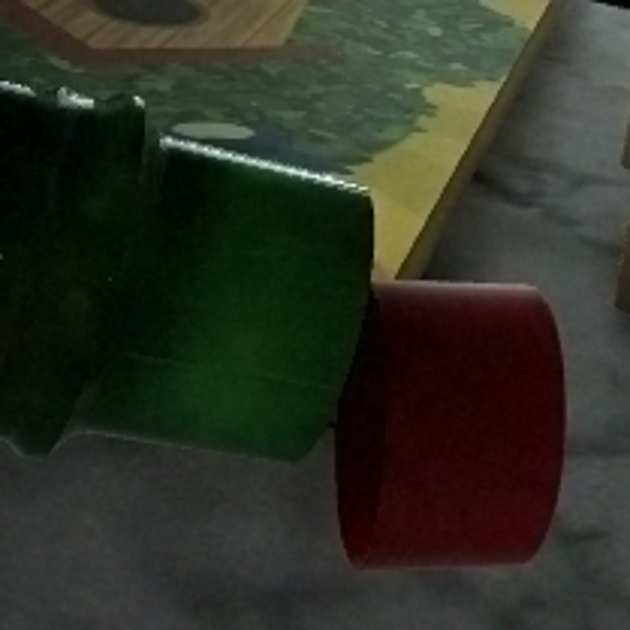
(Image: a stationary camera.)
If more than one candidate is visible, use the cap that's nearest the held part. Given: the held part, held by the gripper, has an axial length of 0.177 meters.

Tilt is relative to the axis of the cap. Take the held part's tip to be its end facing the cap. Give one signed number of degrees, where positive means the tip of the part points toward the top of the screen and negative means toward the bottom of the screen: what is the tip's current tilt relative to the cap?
-10
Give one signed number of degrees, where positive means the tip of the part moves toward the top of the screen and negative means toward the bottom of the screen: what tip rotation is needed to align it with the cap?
10
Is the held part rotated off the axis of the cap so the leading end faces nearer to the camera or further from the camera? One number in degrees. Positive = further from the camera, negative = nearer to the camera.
+6
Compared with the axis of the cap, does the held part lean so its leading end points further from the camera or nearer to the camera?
further
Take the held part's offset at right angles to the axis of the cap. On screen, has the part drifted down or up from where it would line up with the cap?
Up
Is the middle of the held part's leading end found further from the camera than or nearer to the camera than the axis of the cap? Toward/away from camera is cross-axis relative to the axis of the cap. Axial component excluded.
nearer
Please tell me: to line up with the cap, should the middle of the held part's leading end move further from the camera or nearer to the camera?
further
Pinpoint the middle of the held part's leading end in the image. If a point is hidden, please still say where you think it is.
[322, 321]
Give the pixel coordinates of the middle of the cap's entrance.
[360, 424]
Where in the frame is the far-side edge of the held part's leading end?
[286, 322]
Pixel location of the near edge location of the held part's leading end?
[363, 321]
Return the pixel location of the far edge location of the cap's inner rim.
[336, 421]
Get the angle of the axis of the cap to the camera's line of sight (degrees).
80°
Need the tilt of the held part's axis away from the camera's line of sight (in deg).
76°
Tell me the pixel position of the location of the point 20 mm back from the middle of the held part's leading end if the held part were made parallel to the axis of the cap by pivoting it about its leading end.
[33, 316]
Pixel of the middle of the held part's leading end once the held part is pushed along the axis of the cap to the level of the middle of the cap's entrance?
[376, 323]
